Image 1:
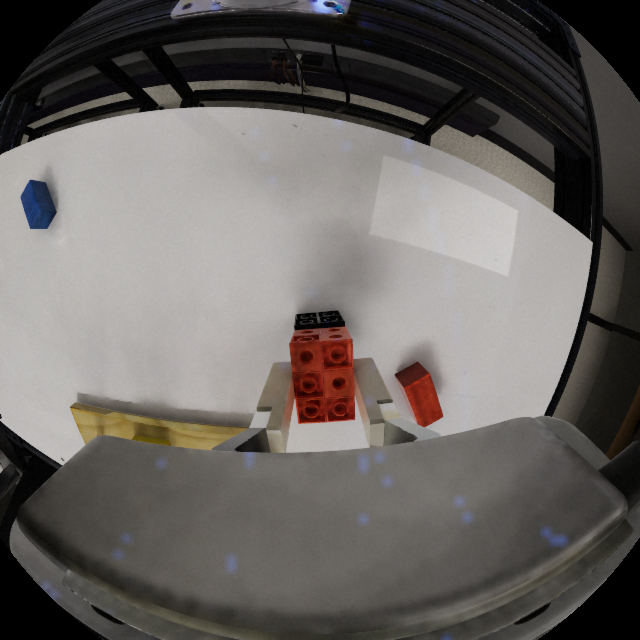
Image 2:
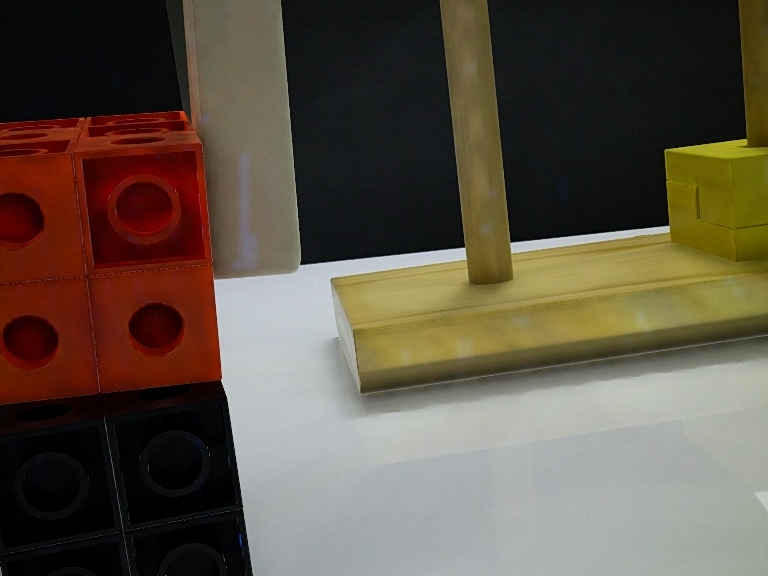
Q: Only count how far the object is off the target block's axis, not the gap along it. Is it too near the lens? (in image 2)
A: No
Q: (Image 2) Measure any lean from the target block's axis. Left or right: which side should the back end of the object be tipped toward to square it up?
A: Left
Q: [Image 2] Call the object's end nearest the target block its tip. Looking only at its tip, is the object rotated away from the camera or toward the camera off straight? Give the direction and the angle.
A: Away from the camera, 5°
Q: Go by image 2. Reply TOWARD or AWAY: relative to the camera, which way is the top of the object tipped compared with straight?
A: TOWARD
